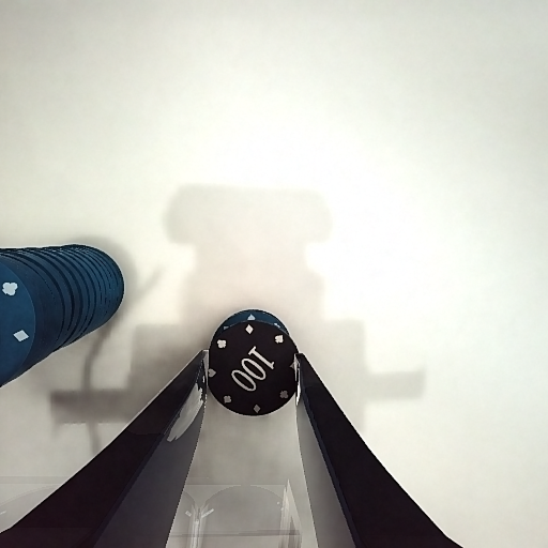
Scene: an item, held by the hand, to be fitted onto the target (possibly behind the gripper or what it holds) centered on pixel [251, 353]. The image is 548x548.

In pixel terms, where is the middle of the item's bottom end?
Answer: (253, 366)

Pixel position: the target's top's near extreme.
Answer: (245, 311)

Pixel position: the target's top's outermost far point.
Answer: (257, 394)

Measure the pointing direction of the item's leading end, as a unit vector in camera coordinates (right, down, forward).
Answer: [0.00, -0.06, 1.00]

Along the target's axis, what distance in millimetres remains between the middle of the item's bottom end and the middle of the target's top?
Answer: 15.2 mm

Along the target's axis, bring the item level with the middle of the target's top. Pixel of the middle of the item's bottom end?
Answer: (252, 355)

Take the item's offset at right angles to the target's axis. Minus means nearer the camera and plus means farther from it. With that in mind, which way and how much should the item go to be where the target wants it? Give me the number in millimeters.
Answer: -1.0 mm

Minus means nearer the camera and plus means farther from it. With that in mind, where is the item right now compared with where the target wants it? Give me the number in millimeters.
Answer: +1.0 mm

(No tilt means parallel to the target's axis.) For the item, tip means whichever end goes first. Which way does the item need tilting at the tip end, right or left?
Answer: Left
